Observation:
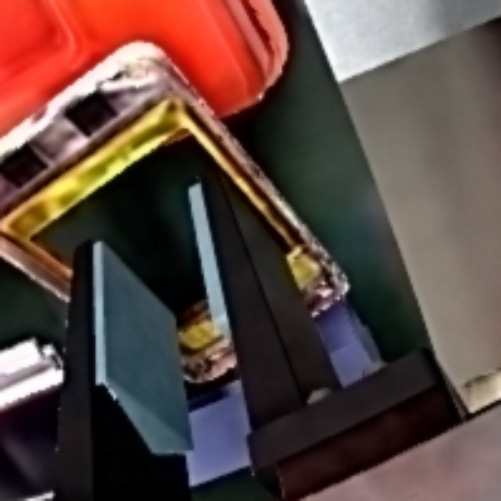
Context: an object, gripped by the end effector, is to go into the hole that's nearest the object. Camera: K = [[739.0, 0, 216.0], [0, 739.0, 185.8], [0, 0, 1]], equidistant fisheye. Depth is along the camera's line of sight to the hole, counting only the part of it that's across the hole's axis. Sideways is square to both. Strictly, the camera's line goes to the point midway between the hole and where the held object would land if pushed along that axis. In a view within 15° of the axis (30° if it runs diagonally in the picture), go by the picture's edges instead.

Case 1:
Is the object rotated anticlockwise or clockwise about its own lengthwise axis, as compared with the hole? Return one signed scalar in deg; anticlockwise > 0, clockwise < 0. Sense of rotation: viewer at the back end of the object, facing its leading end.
7
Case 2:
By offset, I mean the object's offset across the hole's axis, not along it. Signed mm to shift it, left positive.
19.1 mm
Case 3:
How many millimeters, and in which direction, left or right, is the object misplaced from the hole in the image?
19.1 mm, right
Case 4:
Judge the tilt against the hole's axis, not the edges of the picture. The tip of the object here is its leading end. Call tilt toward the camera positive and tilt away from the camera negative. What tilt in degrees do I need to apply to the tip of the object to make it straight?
+2°
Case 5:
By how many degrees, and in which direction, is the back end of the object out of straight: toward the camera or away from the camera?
2°, toward the camera
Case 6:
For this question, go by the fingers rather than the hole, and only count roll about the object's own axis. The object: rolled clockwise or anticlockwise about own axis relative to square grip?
Anticlockwise
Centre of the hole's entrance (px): (214, 375)
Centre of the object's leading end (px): (272, 334)
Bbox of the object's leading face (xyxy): [202, 283, 346, 383]
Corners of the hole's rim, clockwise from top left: (131, 396), (296, 325), (305, 350), (135, 421)
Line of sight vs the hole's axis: 37 degrees
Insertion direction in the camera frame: [0.42, 0.61, 0.67]
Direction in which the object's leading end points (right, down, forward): [0.48, 0.52, 0.70]
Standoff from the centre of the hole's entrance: 10.0 mm
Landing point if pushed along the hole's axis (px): (285, 351)
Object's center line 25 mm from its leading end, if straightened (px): (233, 284)
